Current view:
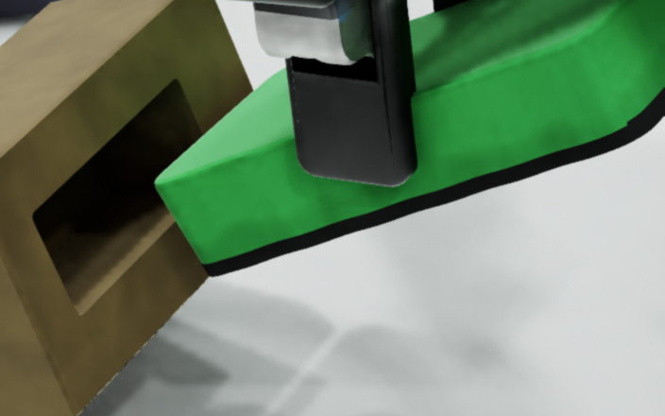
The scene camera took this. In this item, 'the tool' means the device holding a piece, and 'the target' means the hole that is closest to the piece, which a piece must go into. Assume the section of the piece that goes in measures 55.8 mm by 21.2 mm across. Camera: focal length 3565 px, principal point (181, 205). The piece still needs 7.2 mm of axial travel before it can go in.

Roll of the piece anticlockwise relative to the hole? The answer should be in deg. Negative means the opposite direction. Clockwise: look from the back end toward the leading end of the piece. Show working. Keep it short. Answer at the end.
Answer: Across its leading end, its midline runs from (210, 126) to (261, 221)
Matched to the hole, that would run from (209, 127) to (262, 220)
So it's rolled about 2° clockwise
Answer: -2

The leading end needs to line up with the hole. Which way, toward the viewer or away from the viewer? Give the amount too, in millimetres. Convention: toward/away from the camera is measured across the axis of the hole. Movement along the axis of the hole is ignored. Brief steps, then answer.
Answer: Leading end at (235, 174), hole at (128, 194)
Gap along the axis ≈ 7.2 mm
Pushed straight in, it lands at (205, 179)
Its miss has a component of 78.1 px away from the viewer
Scale that way ≈ 3.1 px/mm
Offset = 78.1 / 3.1 = 25.2 mm
Answer: toward, 25.2 mm

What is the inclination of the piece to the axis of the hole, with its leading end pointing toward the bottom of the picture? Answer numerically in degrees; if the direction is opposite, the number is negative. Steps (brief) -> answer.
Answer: Leading end at (235, 174)
50 mm back along its center line: (440, 104)
If it were straight, that would be at (456, 135)
The difference has a component of 33.2 px toward the top of the picture
At about 5.47 px/mm, that's 33.2 / 5.47 = 6.1 mm
Its back end leans asin(6.1 / 50) = 7° that way, so its leading end points toward the bottom of the picture
Answer: 7

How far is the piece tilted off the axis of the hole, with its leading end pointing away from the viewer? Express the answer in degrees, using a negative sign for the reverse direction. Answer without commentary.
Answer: 3

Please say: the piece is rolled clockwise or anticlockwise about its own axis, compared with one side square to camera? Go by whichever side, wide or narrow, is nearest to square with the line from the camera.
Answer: anticlockwise
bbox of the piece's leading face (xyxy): [147, 72, 320, 279]
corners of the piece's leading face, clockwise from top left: (147, 183), (270, 72), (320, 165), (199, 279)
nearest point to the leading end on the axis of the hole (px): (159, 189)
